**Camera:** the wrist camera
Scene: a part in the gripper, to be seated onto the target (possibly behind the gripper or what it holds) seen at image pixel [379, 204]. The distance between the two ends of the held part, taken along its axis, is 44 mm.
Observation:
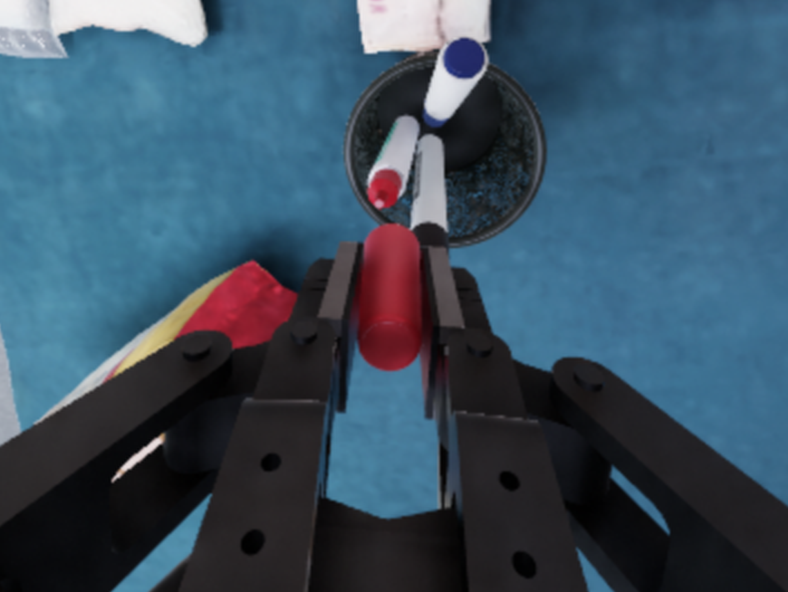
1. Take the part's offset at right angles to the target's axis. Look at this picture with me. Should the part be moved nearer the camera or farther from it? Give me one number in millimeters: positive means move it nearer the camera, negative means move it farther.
+1 mm

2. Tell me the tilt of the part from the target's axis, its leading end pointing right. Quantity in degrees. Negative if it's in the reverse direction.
-3.5

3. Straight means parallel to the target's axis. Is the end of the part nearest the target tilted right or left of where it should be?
left

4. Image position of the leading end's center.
[391, 249]

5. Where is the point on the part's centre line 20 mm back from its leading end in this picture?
[390, 285]

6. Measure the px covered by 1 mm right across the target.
2.7

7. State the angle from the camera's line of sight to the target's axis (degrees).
23.3

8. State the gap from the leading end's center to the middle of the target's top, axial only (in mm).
29

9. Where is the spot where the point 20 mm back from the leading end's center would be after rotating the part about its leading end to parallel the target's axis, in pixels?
[386, 285]

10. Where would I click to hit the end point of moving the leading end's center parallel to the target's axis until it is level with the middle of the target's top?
[397, 212]
